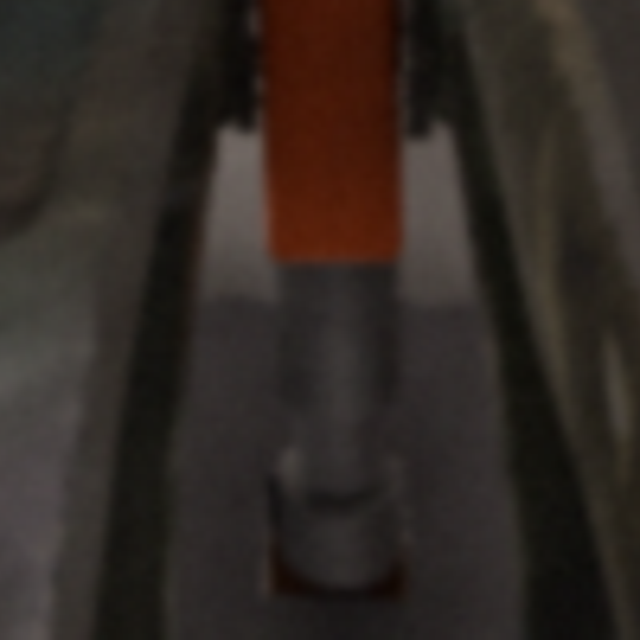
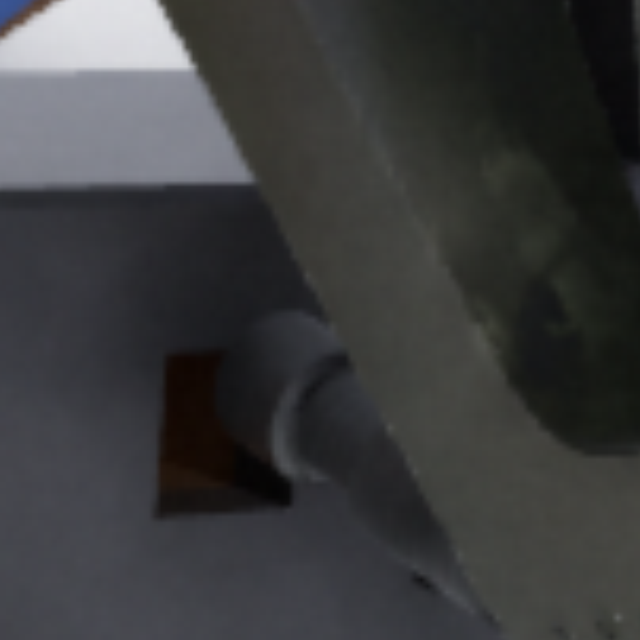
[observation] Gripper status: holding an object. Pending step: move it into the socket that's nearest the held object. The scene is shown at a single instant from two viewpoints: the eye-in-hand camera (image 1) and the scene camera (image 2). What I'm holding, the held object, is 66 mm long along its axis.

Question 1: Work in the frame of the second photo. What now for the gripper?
Tilt the object's rear end 11° toward the top of the picture and 5° to the near side, pivoting on its leading end. Shift the object 3.8 mm toward the bottom of the picture and 1.7 mm to the far side. Then guide it straight in.
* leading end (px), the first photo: x=341, y=552
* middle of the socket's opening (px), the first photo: x=336, y=536
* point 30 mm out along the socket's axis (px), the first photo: x=336, y=215
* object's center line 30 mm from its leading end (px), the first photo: x=332, y=155
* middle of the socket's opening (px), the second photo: x=229, y=431
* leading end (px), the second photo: x=267, y=373
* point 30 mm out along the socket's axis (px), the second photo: x=558, y=554
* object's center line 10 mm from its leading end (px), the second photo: x=371, y=446
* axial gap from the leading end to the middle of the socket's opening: 3.7 mm
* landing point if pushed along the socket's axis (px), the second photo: x=229, y=360
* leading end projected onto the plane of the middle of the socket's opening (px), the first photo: x=341, y=589

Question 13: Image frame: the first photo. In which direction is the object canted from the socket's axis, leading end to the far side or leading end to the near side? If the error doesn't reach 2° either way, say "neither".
near side

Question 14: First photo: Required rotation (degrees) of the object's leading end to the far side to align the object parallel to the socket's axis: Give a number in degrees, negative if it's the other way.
12
